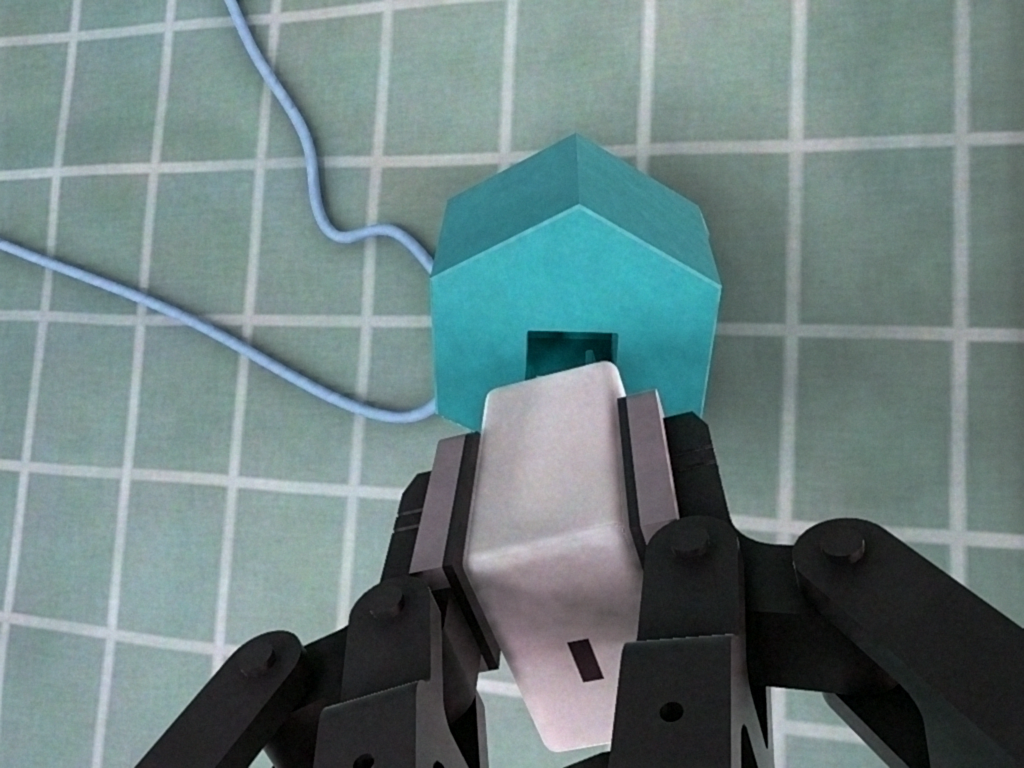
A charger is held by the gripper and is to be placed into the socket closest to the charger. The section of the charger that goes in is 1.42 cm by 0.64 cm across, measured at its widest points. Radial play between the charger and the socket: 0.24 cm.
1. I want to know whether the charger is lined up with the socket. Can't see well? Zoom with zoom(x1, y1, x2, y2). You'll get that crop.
zoom(430, 240, 730, 540)
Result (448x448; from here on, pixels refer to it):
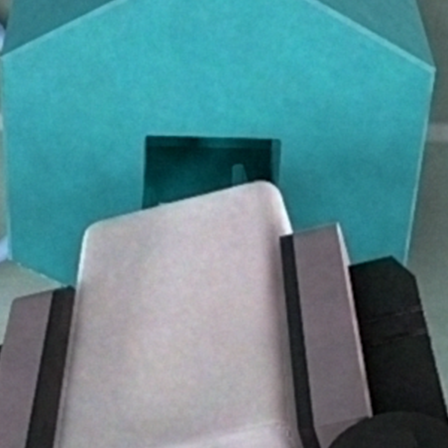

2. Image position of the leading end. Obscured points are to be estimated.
[198, 194]

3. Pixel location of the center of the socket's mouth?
[211, 171]

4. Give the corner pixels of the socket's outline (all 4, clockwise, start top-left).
[144, 135], [282, 138], [276, 206], [142, 202]

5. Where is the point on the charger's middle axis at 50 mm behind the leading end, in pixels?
[194, 428]

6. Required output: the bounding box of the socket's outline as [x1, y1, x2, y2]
[142, 135, 282, 206]

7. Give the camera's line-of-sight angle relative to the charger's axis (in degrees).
30.2°

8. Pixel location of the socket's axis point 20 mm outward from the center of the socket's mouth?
[213, 255]

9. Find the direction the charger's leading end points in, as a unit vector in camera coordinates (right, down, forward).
[0.05, -0.52, 0.86]

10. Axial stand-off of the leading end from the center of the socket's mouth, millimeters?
5.1 mm

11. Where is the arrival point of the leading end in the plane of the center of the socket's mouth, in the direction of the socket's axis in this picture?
[198, 173]

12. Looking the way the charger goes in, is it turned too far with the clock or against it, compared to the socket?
Against it

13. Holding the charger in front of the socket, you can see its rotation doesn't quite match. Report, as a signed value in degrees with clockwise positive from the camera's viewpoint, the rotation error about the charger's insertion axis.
-18.9 degrees

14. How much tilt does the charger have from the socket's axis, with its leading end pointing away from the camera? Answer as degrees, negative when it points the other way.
+3.5

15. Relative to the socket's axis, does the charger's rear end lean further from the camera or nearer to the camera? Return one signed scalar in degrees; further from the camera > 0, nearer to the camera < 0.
-3.5

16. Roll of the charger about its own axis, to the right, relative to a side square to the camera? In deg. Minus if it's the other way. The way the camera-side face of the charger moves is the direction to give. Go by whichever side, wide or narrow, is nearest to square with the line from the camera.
-17.5

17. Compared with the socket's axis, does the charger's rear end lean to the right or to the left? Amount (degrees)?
Left, 0.7°

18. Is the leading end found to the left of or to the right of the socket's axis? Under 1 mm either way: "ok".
Left

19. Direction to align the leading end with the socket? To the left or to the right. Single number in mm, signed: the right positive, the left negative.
+1.8

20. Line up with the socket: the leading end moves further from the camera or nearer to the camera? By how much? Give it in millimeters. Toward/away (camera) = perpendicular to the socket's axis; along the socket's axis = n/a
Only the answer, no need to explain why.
Nearer, 0.4 mm
